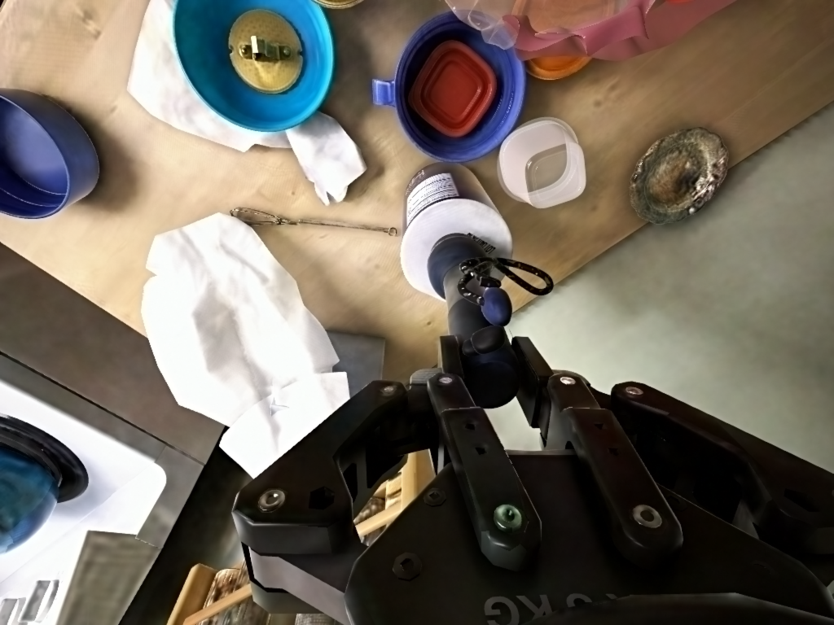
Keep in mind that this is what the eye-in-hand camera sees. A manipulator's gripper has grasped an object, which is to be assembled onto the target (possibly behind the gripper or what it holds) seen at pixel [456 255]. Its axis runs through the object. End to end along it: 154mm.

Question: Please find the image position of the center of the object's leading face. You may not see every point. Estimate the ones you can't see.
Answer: (455, 258)
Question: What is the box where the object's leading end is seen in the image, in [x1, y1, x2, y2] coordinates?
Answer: [429, 232, 481, 282]
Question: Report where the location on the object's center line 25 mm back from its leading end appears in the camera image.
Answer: (458, 270)
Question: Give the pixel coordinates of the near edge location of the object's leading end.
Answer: (448, 233)
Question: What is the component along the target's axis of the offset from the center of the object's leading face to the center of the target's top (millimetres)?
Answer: 6
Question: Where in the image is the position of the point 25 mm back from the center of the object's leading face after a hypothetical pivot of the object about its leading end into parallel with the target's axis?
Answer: (459, 273)
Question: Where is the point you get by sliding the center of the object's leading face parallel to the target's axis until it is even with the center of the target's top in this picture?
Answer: (454, 255)
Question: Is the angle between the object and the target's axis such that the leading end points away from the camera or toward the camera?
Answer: away
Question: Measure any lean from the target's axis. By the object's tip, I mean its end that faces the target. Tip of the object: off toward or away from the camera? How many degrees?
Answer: Away, 5.5°
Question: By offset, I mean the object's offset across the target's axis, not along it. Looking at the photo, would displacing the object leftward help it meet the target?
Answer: No
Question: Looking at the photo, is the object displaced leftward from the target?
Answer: Yes
